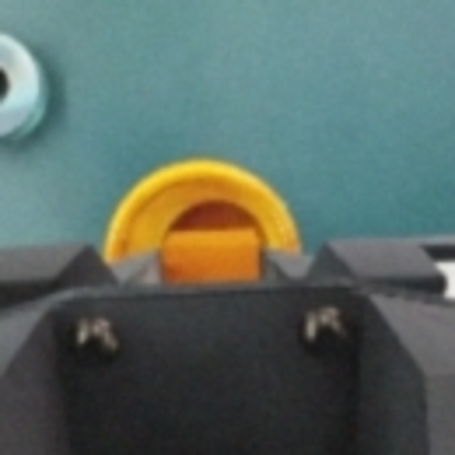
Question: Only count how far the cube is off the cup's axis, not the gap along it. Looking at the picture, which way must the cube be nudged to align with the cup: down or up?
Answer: Up

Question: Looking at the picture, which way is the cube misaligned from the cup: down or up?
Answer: Down

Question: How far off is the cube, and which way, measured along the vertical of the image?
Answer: 3 mm toward the bottom

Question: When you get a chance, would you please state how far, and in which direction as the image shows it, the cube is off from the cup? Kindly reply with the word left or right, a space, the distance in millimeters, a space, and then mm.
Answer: right 4 mm

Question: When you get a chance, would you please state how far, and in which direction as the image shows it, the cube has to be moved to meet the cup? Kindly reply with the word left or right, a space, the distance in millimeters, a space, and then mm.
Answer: left 4 mm

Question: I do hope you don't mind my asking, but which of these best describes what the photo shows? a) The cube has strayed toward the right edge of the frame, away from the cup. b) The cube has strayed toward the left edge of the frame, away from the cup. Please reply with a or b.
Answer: a

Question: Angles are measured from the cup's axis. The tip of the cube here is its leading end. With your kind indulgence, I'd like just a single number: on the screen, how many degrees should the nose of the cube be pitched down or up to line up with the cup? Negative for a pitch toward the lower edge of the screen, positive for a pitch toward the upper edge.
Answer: -8°

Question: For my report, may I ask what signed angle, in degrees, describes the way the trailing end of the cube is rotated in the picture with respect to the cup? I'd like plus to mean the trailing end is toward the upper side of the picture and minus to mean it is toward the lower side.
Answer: -8°

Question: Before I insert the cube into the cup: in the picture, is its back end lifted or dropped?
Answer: Dropped
